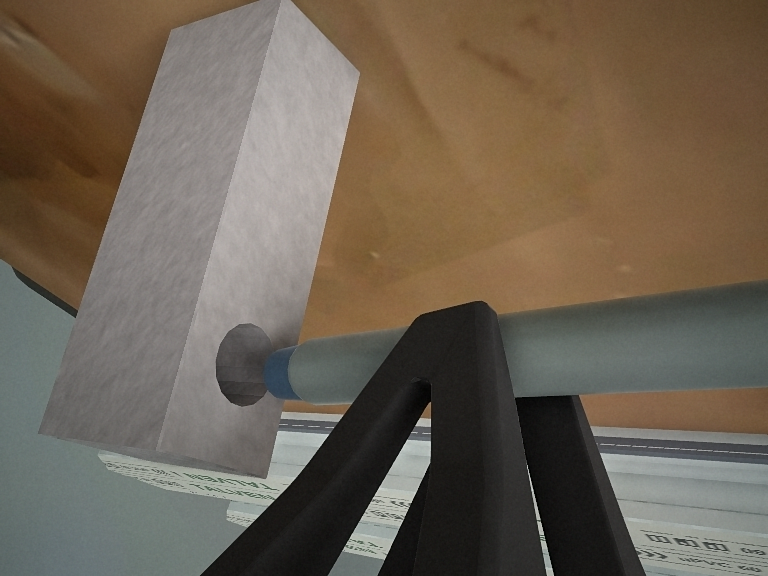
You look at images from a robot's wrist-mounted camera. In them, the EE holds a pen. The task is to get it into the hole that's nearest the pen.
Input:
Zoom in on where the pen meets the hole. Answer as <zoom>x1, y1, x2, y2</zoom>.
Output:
<zoom>180, 260, 470, 550</zoom>
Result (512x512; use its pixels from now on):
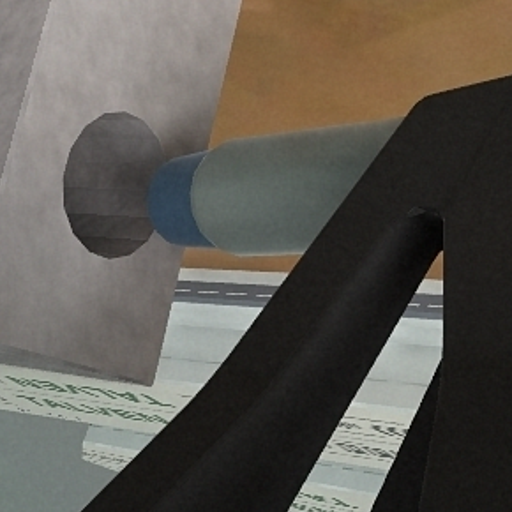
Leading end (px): (184, 201)
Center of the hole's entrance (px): (117, 184)
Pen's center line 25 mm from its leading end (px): (326, 189)
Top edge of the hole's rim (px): (122, 111)
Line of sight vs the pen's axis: 37.2°
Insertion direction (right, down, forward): [-0.82, 0.03, 0.56]
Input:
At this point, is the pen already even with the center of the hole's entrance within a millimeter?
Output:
No
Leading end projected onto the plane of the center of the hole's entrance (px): (129, 199)
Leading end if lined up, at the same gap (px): (171, 186)
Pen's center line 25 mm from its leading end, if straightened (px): (355, 209)
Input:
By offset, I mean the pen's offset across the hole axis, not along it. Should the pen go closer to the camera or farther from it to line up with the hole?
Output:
Closer
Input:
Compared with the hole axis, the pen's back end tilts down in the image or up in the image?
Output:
Up
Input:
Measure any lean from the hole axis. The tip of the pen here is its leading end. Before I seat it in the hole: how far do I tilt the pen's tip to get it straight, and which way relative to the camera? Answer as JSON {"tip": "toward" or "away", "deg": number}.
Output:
{"tip": "toward", "deg": 11.2}
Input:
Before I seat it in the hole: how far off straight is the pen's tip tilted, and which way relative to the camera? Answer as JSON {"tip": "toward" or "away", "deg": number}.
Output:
{"tip": "away", "deg": 11.2}
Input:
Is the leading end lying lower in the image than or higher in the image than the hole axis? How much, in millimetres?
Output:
Lower, 2 mm
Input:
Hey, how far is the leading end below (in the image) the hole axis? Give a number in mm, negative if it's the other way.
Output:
+2
